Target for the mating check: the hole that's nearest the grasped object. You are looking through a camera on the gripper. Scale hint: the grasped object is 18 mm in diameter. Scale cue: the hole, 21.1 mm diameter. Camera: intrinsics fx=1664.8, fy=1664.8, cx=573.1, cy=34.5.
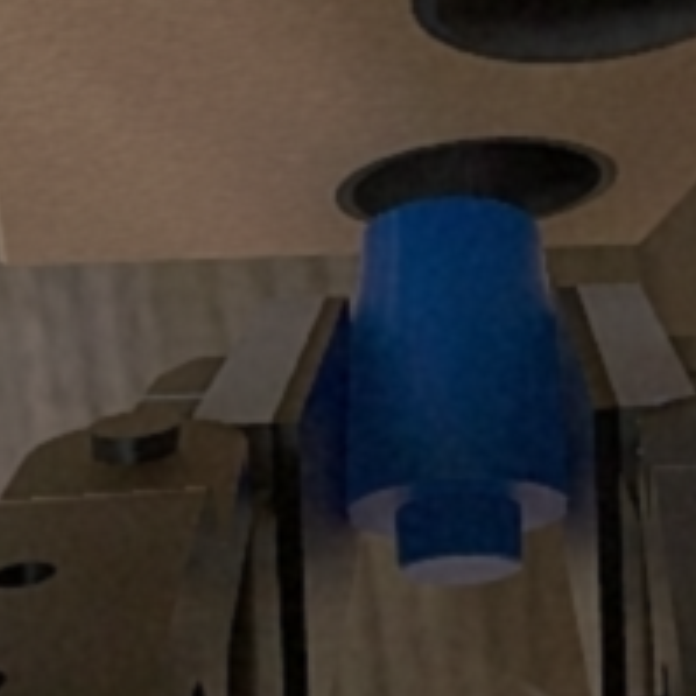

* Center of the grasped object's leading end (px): (451, 234)
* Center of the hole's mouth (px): (477, 187)
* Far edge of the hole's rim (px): (479, 225)
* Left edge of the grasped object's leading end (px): (361, 238)
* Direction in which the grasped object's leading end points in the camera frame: [-0.06, -0.85, 0.52]
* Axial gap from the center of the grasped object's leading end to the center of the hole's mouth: 2.7 mm
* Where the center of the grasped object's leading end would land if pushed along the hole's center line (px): (449, 204)
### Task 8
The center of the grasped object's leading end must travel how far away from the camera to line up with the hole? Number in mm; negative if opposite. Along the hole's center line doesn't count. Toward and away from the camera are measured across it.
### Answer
-3.6
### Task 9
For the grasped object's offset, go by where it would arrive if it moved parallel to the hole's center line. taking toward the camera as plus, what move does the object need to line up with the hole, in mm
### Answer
+3.6 mm
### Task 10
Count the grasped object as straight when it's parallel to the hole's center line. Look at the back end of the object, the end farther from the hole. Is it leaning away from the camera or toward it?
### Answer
Toward it
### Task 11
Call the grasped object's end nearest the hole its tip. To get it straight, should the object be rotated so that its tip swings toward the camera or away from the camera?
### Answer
Toward the camera
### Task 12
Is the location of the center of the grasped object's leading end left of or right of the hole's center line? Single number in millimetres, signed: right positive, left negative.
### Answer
-2.5
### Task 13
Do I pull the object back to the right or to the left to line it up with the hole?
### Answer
right
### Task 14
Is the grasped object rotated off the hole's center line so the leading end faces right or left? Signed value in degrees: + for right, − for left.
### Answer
3
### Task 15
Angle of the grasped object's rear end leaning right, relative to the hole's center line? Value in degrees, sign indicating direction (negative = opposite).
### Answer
-3
